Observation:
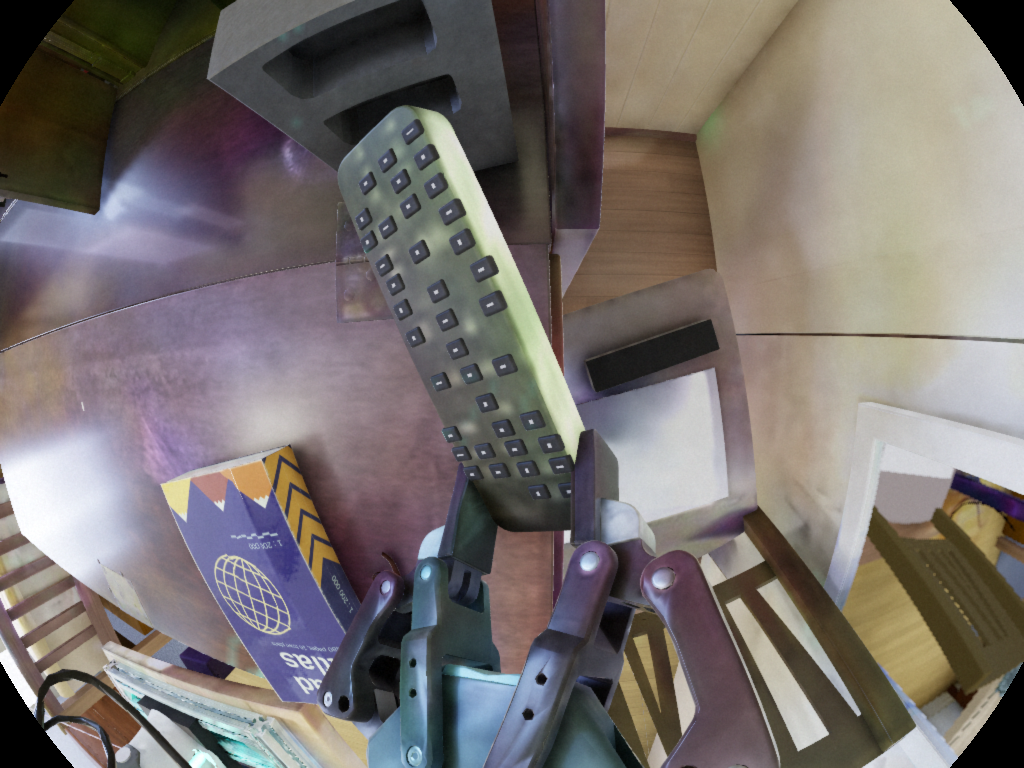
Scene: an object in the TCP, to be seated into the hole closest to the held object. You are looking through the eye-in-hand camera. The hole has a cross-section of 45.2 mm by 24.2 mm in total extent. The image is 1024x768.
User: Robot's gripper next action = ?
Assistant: Swing the object's rear end 12° left and 3° closer to the camera, pivoting on its leading end. Turn it 28° clockwise, as seen from its rear end. Shift the object 4.4 mm right. Then slide it straight in.
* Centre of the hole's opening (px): (394, 112)
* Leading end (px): (384, 136)
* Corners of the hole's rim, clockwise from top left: (319, 120), (450, 73), (465, 110), (350, 148)
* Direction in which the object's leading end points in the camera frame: [-0.40, -0.90, -0.18]
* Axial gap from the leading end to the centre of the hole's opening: 10.0 mm
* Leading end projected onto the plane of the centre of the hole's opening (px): (381, 113)
